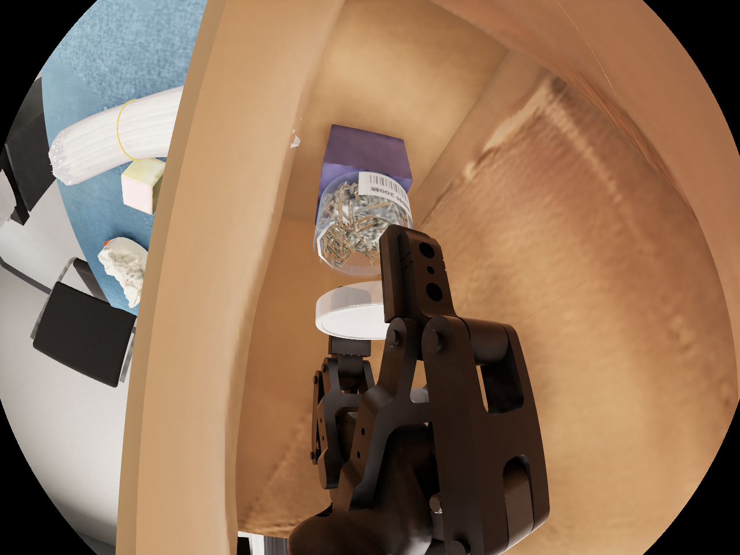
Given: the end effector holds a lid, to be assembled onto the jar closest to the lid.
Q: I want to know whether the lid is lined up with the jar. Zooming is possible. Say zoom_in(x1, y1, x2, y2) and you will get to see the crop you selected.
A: zoom_in(280, 190, 480, 390)
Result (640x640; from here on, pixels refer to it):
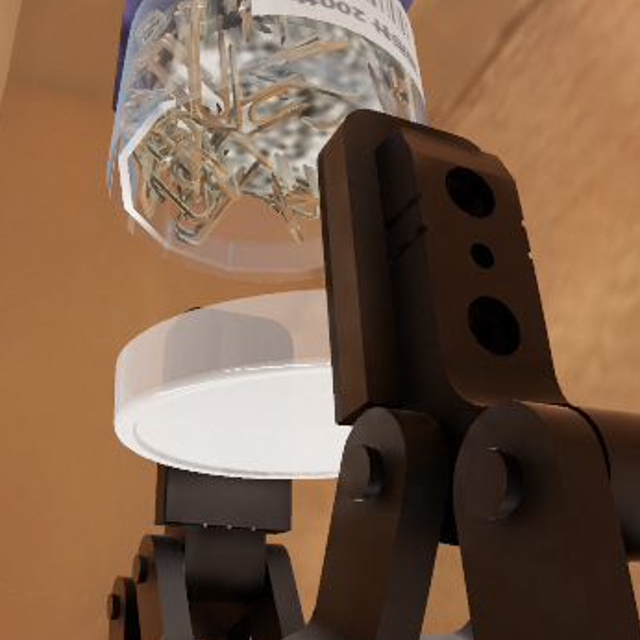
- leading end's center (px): [319, 374]
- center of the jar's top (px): [270, 187]
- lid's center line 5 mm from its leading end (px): [321, 408]
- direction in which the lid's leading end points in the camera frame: [-0.04, -0.90, 0.43]
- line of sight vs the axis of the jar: 50°
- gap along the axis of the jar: 34.8 mm
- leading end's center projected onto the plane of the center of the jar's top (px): [312, 185]
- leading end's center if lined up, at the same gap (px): [270, 376]
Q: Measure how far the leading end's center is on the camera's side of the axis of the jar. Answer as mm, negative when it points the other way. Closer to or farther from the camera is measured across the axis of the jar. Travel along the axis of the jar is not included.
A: 0.4
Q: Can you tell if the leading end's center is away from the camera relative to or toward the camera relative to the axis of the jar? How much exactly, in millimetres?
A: toward, 0.4 mm
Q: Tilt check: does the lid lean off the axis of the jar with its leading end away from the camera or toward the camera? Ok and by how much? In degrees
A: toward, 8°
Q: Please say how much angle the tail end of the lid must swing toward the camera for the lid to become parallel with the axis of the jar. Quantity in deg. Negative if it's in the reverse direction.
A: 8
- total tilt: 8°
